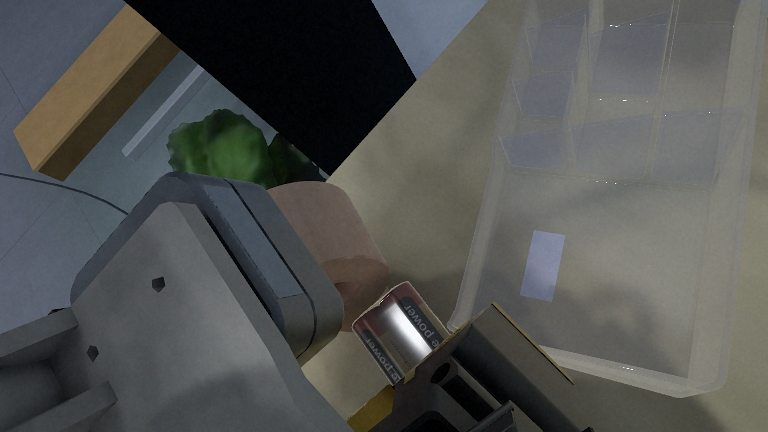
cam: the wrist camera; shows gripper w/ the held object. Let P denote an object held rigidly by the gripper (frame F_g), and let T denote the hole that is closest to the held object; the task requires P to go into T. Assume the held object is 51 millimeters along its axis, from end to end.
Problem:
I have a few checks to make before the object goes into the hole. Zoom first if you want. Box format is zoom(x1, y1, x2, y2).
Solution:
zoom(220, 152, 500, 432)
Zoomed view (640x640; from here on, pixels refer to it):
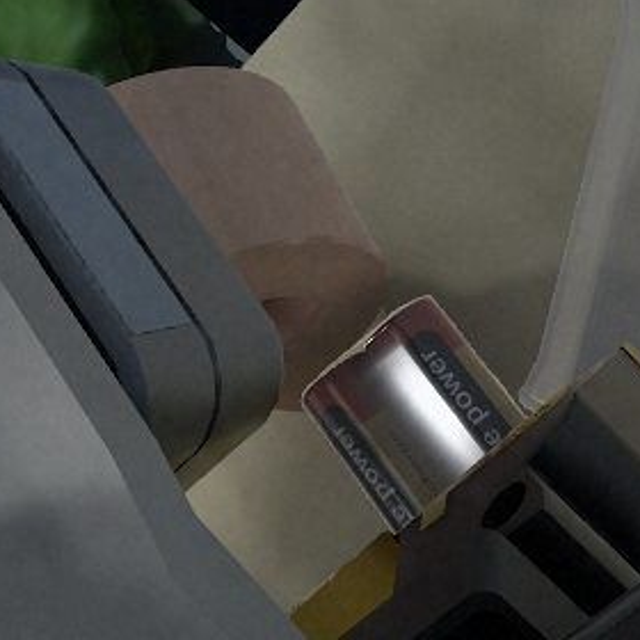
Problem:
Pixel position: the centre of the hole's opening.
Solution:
(222, 358)
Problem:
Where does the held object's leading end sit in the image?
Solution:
(361, 341)
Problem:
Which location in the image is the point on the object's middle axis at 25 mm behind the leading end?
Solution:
(454, 465)
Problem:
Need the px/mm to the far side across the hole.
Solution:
2.6
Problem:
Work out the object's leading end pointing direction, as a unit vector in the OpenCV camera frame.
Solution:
[-0.60, -0.75, 0.29]
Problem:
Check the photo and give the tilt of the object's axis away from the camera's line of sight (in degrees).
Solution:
80°
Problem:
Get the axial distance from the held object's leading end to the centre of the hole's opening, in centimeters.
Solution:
0.5 cm
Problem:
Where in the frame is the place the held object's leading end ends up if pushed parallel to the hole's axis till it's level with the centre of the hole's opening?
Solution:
(349, 318)
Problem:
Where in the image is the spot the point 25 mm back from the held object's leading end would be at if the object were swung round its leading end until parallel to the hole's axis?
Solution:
(432, 474)
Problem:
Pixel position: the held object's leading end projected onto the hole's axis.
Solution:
(233, 382)
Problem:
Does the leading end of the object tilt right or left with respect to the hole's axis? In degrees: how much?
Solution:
Left, 9°
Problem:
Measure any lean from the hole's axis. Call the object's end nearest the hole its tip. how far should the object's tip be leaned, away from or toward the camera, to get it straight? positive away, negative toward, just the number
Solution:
+11°
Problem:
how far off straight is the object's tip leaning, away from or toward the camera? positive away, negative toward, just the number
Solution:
-11°
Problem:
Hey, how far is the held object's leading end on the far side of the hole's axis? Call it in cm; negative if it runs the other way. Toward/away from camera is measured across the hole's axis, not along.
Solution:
0.9
